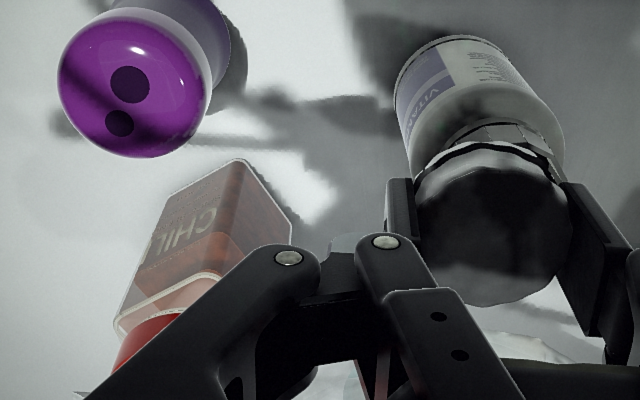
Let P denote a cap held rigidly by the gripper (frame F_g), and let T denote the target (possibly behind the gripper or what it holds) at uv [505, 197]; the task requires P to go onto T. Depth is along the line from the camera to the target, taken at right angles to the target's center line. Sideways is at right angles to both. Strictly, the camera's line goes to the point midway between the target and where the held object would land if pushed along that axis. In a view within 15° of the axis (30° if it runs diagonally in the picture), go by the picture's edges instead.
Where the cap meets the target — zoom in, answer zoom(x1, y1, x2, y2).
zoom(250, 10, 610, 370)
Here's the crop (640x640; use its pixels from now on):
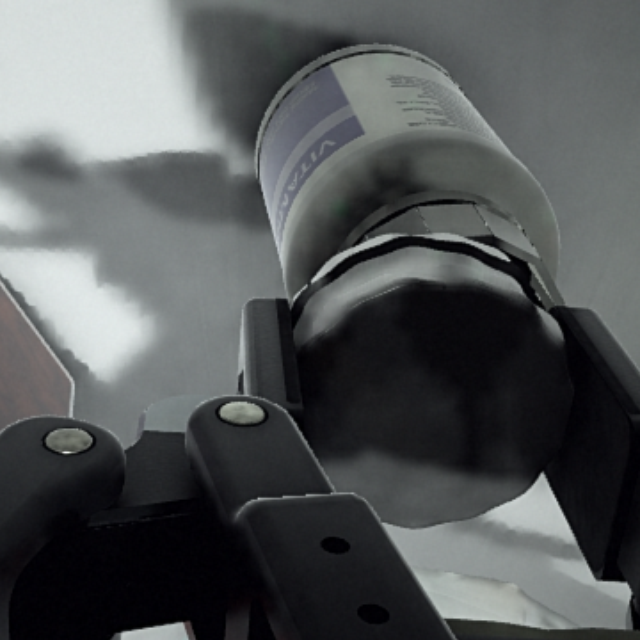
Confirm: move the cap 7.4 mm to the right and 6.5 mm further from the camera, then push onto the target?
No. Swing the cap's rear end 5° further from the camera, pivoting on its leading end. Then make that move, and guide it straight on.
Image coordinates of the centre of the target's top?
(454, 333)
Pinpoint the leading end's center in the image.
(410, 360)
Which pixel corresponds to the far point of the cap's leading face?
(459, 466)
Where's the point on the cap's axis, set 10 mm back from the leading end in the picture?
(422, 393)
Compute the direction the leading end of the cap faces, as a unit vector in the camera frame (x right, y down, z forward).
[0.06, -0.43, 0.90]
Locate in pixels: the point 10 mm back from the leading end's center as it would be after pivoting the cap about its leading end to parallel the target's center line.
(425, 397)
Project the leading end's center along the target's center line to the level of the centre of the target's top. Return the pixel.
(393, 320)
